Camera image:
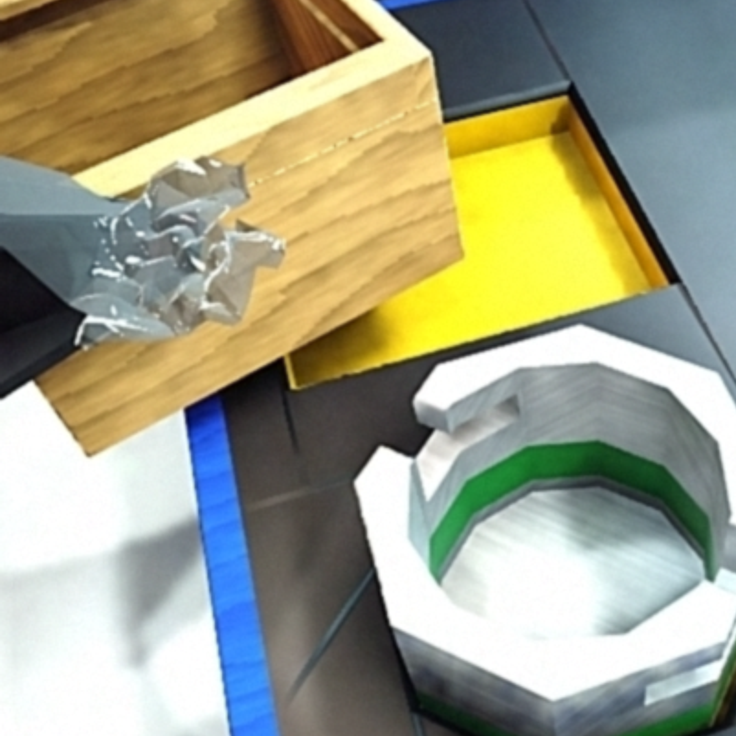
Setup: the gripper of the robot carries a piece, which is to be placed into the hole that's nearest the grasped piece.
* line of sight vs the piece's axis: 48°
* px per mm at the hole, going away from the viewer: 4.6
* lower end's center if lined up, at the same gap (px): [437, 180]
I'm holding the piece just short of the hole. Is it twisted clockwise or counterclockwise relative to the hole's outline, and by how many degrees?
Counterclockwise, 17 degrees.
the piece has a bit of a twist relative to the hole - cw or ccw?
ccw
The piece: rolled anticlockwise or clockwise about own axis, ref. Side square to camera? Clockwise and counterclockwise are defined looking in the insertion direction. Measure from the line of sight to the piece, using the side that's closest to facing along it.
anticlockwise
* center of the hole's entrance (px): [443, 217]
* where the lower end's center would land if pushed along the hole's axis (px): [231, 288]
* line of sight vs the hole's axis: 47°
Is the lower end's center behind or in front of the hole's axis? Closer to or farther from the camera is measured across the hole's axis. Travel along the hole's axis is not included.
in front
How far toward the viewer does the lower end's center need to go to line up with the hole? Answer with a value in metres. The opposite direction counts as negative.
-0.0035
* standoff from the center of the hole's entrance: 0.0076 m
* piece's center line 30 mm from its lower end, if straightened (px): [141, 73]
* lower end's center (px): [215, 251]
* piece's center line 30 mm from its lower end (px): [139, 74]
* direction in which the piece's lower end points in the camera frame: [0.02, 0.61, 0.79]
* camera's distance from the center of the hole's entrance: 16.8 cm
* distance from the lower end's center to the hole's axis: 0.0331 m
